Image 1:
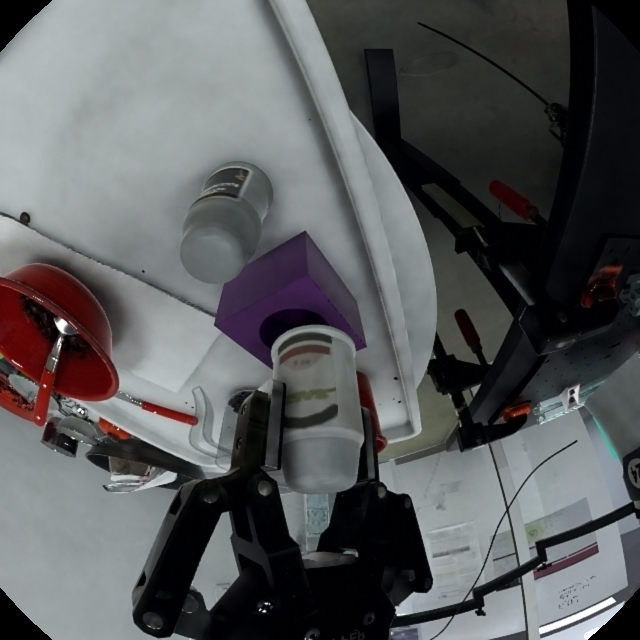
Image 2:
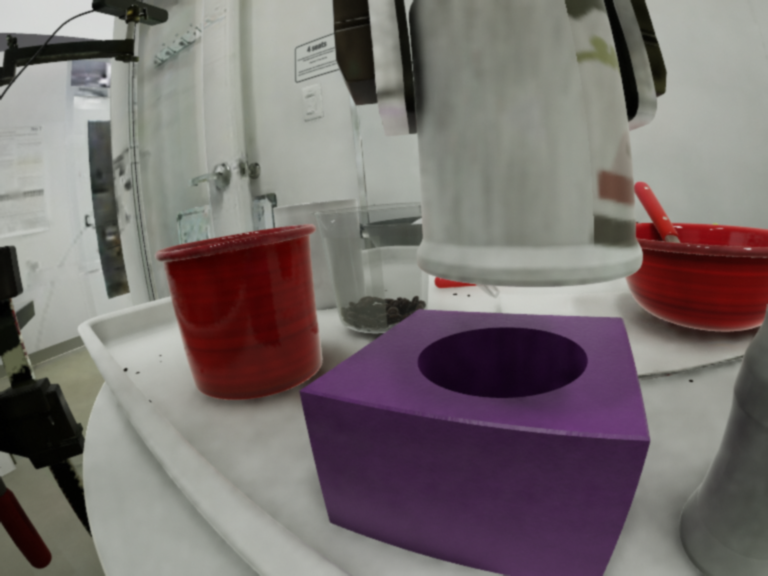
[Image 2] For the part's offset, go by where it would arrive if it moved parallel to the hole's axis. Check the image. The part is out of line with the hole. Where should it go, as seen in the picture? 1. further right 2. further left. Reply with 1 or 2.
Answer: 2

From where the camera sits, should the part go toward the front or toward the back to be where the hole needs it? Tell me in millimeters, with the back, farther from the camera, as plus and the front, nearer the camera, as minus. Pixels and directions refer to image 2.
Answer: +19.4 mm

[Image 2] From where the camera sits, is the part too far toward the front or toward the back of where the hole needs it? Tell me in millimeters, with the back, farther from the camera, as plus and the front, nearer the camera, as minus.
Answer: -19.4 mm
